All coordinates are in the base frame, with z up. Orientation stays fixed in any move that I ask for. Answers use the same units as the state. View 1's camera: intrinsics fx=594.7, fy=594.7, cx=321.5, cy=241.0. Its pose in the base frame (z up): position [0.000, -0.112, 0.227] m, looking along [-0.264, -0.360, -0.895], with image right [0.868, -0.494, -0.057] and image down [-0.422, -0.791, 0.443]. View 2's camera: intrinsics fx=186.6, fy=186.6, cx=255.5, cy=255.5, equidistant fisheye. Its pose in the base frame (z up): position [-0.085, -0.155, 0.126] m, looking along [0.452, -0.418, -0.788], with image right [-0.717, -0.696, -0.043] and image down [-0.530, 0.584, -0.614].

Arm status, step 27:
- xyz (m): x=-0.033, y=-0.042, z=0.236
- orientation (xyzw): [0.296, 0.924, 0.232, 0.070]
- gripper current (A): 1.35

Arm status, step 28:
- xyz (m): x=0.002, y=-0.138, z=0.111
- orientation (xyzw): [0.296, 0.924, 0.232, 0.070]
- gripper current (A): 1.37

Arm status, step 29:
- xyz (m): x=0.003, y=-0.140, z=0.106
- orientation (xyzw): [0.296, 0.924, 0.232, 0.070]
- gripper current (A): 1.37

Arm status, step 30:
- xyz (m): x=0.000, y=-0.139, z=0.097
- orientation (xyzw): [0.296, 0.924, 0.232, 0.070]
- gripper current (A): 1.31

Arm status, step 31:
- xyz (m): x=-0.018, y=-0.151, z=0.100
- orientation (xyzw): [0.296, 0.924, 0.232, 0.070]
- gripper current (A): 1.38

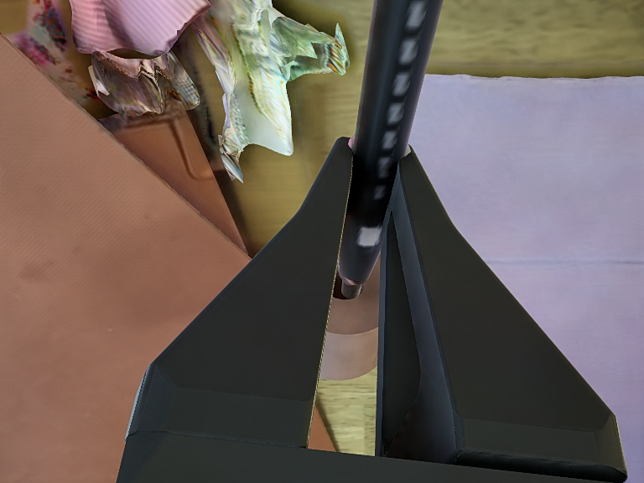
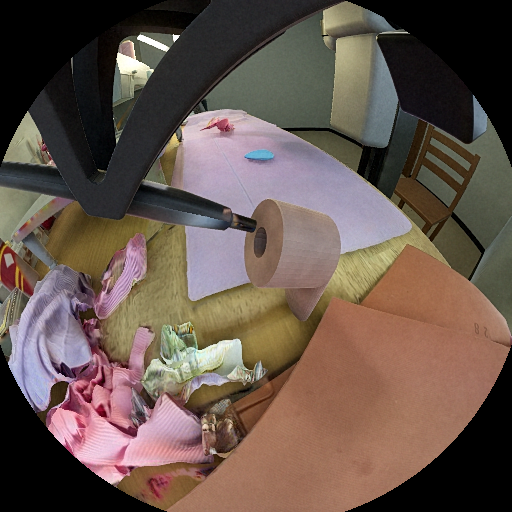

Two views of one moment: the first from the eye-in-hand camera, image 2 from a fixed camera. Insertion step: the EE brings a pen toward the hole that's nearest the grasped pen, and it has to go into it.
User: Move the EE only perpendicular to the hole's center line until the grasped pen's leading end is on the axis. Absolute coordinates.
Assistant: x=-0.018, y=-0.148, z=0.094
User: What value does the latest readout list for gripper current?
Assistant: 1.38 A
